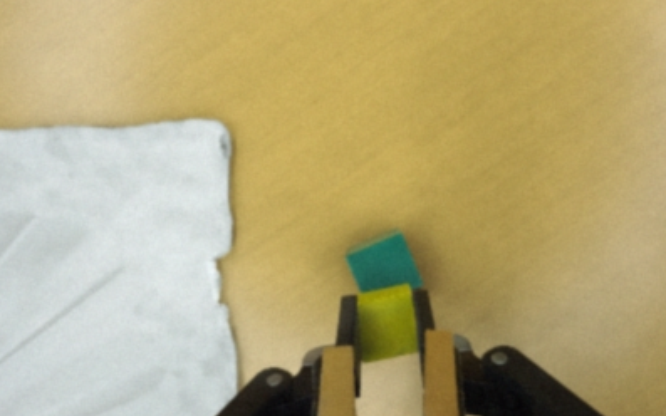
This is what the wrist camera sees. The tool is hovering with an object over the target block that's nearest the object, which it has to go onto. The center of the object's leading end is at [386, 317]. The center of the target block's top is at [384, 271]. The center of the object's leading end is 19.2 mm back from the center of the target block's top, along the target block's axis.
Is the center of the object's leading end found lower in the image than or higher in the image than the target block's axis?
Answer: lower

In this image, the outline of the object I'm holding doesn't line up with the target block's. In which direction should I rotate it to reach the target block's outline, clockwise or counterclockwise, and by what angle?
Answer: Counterclockwise, 11°.

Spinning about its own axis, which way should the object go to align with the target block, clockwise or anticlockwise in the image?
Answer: It should go anticlockwise.

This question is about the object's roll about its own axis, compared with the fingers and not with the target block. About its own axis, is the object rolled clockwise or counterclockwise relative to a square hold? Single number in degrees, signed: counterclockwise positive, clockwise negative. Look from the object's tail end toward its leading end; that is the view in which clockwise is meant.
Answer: 6

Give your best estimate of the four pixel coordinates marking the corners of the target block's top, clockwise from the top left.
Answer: [344, 256], [401, 232], [424, 285], [367, 309]

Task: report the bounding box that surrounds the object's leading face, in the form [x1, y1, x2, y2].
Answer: [351, 283, 420, 350]

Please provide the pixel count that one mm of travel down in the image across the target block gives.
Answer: 2.1

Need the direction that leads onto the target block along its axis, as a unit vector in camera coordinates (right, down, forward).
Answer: [-0.04, -0.13, 0.99]

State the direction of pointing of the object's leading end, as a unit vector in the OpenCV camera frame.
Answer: [-0.01, -0.16, 0.99]

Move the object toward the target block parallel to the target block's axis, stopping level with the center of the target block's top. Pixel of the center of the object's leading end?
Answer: [384, 305]
